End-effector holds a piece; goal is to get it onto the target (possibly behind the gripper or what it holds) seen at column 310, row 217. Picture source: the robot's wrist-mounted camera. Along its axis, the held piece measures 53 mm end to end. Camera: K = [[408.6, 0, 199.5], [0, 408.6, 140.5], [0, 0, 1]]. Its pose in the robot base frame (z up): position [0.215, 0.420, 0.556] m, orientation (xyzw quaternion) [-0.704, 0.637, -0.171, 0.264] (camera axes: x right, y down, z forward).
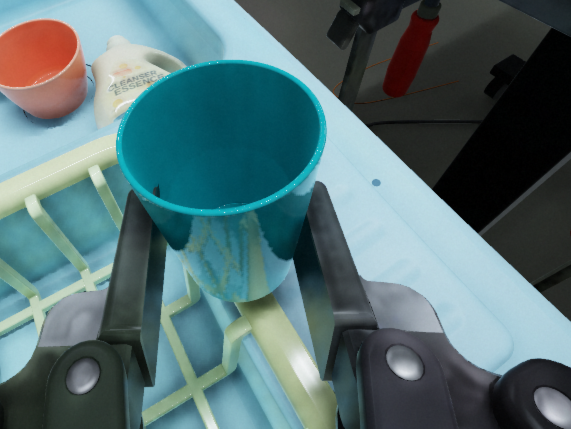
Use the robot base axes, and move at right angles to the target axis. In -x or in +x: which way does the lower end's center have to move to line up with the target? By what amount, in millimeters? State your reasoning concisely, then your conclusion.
Move right ≈ 20.3 mm, along [-0.10, -0.99, 0.00]
Move away from the camera ≈ 21.4 mm, along [0.99, -0.10, 0.00]
x: 20.3 × -0.1 + 21.4 × 0.99 = 19.2 mm
Final answer: +x, 19.2 mm

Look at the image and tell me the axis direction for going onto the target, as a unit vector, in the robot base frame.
[0.00, 0.00, -1.00]

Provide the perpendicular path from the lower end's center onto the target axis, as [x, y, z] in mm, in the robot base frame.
[19.2, -22.4, 0.0]

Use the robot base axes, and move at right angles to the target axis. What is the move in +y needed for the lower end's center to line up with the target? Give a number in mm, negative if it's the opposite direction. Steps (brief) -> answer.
Move right ≈ 20.3 mm, along [-0.10, -0.99, 0.00]
Move away from the camera ≈ 21.4 mm, along [0.99, -0.10, 0.00]
y: 20.3 × -0.99 + 21.4 × -0.1 = -22.2 mm
Final answer: -22.2

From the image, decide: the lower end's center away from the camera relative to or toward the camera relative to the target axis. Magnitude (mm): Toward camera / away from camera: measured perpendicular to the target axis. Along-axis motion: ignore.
Toward, 21.4 mm

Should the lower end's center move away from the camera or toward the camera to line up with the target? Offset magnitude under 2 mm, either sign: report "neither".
Away

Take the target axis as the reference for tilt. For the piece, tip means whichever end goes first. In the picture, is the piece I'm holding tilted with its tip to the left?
No

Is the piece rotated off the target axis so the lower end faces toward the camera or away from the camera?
Toward

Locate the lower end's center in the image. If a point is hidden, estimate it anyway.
(238, 250)

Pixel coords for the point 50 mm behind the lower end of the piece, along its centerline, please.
(219, 134)

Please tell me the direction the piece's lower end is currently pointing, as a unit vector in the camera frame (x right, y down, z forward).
[0.15, 0.66, 0.74]

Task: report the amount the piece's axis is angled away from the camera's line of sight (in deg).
27°

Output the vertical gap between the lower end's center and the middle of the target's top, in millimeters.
14.2 mm

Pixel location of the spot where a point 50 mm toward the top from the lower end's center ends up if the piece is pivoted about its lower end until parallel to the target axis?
(232, 152)

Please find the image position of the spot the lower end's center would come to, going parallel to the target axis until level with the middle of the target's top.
(239, 266)

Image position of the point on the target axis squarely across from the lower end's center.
(315, 196)
